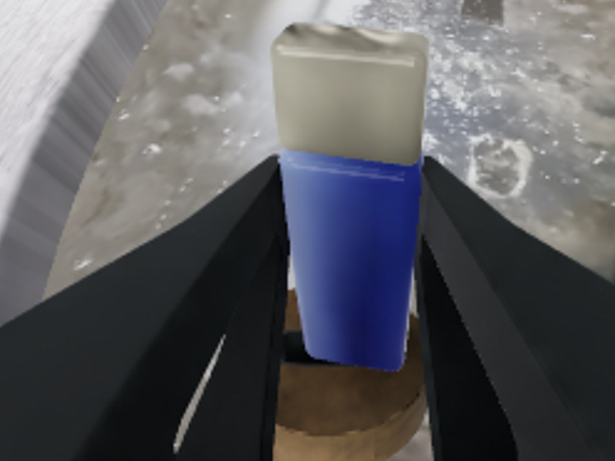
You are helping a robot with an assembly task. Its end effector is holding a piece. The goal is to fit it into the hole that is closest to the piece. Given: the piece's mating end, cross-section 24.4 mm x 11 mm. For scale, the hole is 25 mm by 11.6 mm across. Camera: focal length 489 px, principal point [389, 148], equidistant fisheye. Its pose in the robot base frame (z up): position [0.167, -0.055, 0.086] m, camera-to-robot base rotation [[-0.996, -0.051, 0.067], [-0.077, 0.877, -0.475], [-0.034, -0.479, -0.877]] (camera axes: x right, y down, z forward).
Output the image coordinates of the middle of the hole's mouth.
[326, 348]

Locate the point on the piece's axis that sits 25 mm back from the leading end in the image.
[355, 287]

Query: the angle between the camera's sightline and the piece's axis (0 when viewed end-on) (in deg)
32.8°

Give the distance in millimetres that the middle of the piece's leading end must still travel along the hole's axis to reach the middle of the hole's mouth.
6 mm

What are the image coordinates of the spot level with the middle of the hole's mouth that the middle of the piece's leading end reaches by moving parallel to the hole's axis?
[356, 366]

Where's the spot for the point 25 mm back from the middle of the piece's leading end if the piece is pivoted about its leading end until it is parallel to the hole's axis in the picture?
[354, 273]

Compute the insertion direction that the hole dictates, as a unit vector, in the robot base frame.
[0.01, 0.62, -0.78]

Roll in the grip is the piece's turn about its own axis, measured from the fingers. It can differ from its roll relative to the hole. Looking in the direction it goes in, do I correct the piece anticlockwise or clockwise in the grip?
anticlockwise

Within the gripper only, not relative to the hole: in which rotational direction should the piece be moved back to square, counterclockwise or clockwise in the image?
Counterclockwise

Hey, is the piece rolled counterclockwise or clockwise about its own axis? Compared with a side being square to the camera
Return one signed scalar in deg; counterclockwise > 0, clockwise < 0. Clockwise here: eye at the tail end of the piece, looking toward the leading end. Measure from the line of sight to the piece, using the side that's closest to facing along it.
-11.8

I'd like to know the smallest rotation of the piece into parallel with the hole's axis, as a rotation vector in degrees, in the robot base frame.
[10, 1, 1]

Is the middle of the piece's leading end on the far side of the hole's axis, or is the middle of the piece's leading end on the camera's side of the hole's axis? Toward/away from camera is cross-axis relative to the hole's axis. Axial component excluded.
camera's side

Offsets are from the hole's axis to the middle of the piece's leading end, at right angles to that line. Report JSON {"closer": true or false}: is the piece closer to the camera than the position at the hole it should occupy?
{"closer": true}

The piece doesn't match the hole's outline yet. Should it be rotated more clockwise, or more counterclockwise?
It should be rotated more counterclockwise.

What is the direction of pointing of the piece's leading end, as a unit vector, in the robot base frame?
[0.04, 0.47, -0.88]

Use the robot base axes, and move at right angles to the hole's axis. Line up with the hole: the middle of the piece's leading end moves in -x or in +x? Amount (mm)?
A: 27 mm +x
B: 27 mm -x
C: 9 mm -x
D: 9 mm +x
D

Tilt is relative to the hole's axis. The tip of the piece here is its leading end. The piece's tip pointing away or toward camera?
away

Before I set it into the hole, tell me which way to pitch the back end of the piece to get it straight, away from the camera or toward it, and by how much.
Away from the camera by 10.3°

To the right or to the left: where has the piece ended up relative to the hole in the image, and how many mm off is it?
To the right, 8 mm

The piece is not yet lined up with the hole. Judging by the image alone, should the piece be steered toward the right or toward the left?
Toward the left
